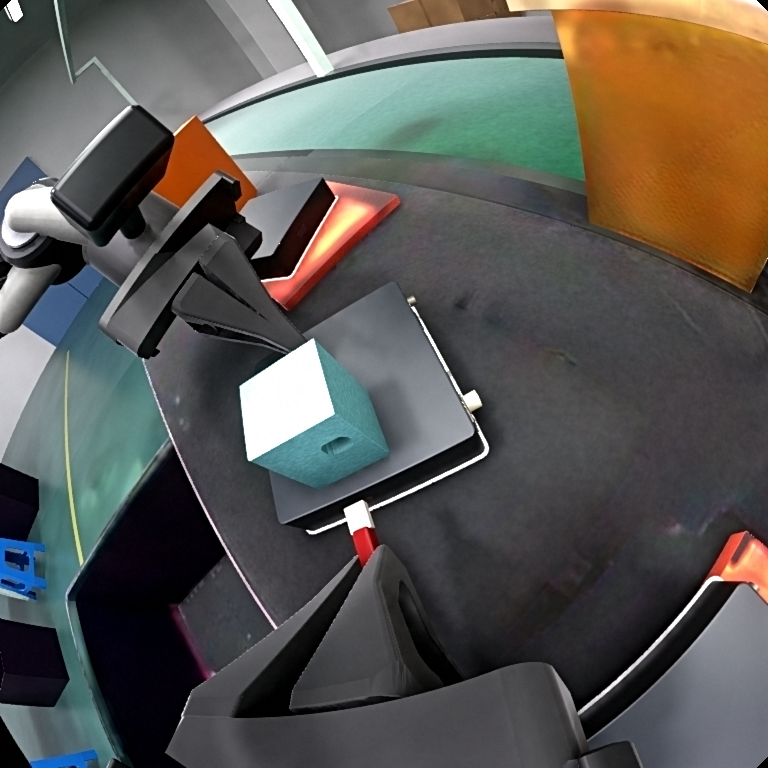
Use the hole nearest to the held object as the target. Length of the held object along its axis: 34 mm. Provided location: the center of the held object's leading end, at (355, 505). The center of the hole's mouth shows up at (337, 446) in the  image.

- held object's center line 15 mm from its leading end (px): (367, 543)
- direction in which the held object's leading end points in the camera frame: [-0.30, -0.71, 0.64]
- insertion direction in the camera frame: [-0.31, -0.76, 0.57]
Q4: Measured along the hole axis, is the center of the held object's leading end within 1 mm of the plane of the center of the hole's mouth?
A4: no
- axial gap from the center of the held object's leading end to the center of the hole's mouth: 23.5 mm
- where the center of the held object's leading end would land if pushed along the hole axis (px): (338, 450)
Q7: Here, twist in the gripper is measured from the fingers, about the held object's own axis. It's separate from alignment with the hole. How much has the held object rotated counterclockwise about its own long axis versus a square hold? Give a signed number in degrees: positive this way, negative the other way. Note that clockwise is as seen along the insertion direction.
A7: -0.1
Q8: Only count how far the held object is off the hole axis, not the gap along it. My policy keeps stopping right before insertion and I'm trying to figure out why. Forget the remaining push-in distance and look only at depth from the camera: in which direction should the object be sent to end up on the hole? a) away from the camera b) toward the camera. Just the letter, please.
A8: b
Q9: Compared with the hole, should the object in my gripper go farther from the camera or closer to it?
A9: It should go closer to the camera.
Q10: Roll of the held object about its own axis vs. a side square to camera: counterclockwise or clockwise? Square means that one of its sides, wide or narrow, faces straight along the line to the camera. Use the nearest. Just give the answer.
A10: counterclockwise
